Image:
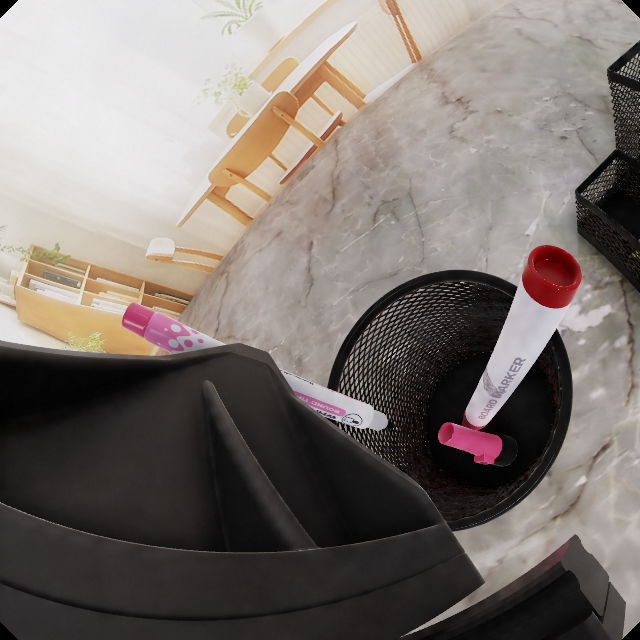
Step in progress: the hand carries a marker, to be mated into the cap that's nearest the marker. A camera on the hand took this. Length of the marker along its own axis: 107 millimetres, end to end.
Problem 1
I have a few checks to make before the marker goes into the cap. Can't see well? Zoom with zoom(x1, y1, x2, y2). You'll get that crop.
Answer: zoom(300, 300, 470, 470)
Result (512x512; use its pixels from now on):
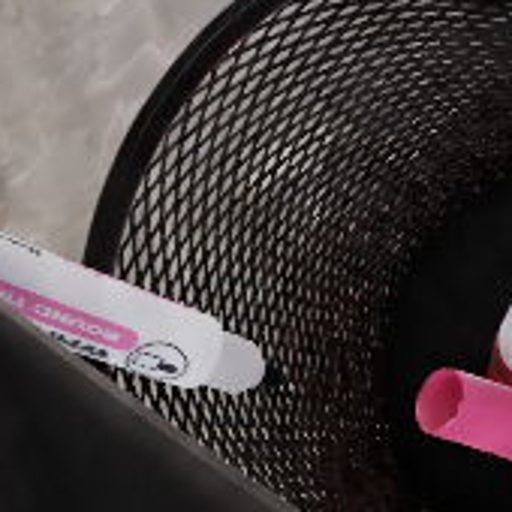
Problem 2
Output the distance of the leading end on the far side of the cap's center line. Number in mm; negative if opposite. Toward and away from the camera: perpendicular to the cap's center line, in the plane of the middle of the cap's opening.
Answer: -0.5
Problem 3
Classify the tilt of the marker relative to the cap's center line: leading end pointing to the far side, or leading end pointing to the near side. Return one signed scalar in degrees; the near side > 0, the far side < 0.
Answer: -8
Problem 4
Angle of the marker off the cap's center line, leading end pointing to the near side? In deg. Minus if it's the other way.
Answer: -8
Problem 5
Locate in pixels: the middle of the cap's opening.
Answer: (438, 400)
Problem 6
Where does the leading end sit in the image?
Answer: (284, 381)
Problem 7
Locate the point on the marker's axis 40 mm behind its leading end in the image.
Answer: (29, 289)
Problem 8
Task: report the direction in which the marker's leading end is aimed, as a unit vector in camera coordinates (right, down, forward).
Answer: [0.85, 0.43, 0.32]
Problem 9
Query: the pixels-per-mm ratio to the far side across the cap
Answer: 4.2
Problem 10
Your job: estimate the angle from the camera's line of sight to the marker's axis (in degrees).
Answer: 50°
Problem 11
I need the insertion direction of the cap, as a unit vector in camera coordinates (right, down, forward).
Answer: [0.89, 0.41, 0.19]
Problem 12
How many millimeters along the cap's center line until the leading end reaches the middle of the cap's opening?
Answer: 28.0 mm
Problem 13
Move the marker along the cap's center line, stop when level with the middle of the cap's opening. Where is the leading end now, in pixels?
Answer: (430, 428)
